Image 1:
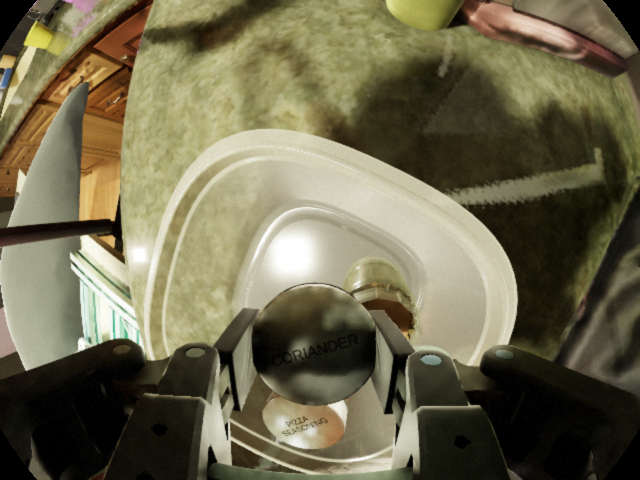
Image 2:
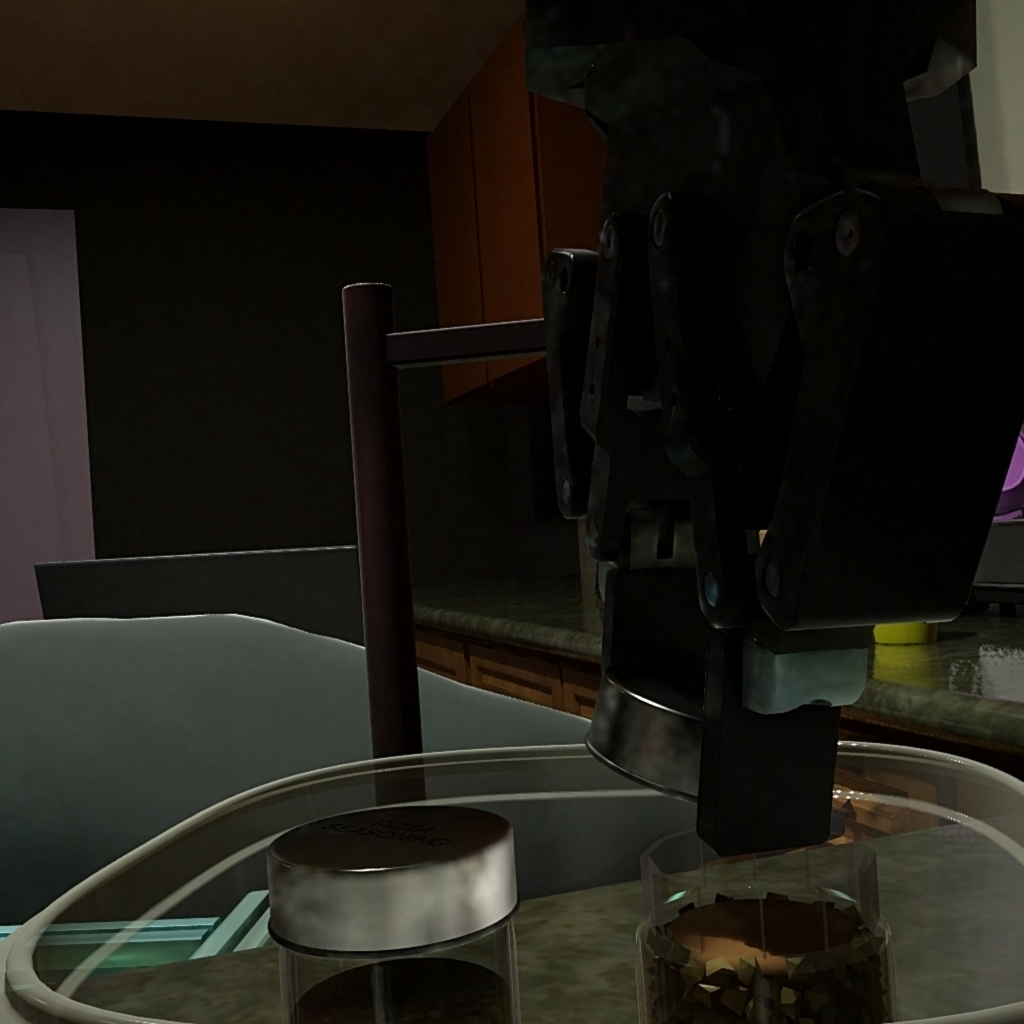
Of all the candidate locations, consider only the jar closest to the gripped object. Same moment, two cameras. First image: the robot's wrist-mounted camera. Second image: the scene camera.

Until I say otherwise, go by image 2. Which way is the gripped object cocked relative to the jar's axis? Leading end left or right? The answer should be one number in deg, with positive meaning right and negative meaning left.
-17

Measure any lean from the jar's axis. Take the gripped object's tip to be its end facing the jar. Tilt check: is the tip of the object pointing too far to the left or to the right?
left

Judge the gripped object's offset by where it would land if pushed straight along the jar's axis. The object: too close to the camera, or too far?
Too far

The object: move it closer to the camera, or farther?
Closer

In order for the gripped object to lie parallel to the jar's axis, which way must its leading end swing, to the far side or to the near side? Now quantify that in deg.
near side, 4°

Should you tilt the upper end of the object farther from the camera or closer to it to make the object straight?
farther

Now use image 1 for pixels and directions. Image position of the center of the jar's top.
[377, 338]

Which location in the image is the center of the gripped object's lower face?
[315, 339]

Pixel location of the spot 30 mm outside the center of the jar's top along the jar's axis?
[380, 382]

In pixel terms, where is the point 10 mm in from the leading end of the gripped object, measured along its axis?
[314, 347]

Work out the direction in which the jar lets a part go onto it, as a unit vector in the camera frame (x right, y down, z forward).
[0.18, -0.11, 0.98]

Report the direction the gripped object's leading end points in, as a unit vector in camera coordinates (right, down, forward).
[-0.02, 0.13, 0.99]

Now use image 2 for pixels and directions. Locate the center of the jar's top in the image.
[755, 852]

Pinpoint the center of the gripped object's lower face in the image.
[701, 771]

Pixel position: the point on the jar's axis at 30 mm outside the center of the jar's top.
[742, 669]

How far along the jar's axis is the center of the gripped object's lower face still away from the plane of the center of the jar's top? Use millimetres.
9 mm

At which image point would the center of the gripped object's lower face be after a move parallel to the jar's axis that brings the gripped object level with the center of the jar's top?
[704, 818]

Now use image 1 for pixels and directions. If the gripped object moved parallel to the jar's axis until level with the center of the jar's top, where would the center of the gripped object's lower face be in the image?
[319, 330]
